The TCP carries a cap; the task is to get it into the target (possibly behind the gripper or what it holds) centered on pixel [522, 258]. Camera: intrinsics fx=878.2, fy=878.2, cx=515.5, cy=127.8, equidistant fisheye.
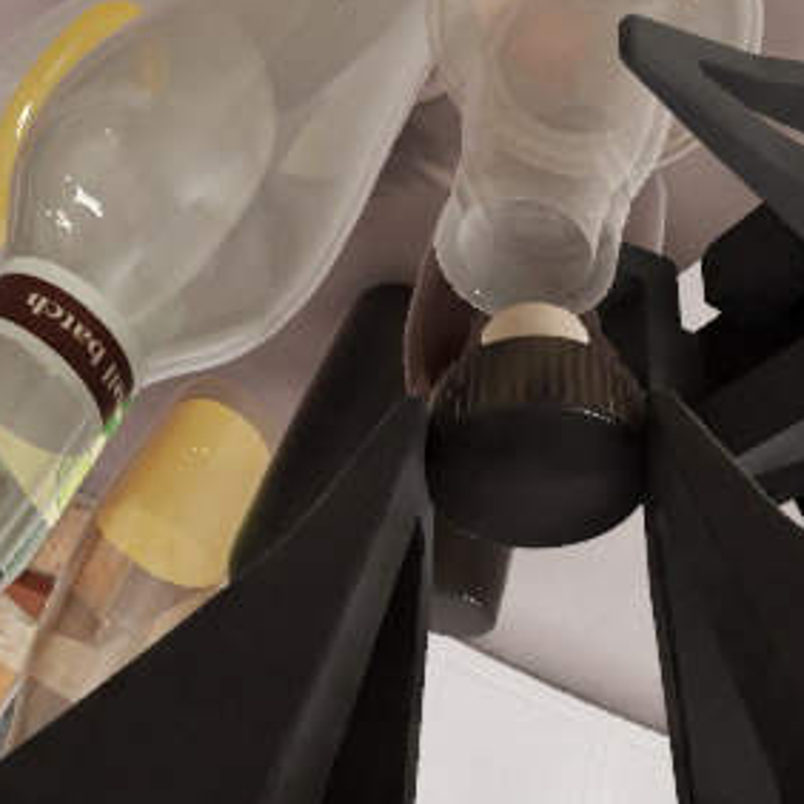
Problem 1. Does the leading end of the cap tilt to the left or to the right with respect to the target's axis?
left

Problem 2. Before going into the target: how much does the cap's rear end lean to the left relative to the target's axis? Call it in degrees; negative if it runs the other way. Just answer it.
-10

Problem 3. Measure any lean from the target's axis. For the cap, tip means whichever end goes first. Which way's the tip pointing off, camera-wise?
Away from the camera.

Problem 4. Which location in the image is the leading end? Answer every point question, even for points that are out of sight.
(534, 340)

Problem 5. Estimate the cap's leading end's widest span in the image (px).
107

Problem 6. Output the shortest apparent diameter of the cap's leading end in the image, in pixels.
81

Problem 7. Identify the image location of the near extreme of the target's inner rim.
(536, 203)

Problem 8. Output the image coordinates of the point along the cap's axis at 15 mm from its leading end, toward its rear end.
(536, 414)

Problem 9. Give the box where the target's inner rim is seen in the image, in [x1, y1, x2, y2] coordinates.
[454, 200, 593, 311]

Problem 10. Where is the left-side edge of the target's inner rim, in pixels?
(454, 240)

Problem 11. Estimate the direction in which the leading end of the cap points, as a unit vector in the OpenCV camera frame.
[0.00, -0.44, 0.90]

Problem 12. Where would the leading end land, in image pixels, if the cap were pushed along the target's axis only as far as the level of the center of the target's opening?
(554, 258)

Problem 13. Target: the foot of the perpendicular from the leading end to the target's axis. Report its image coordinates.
(498, 340)
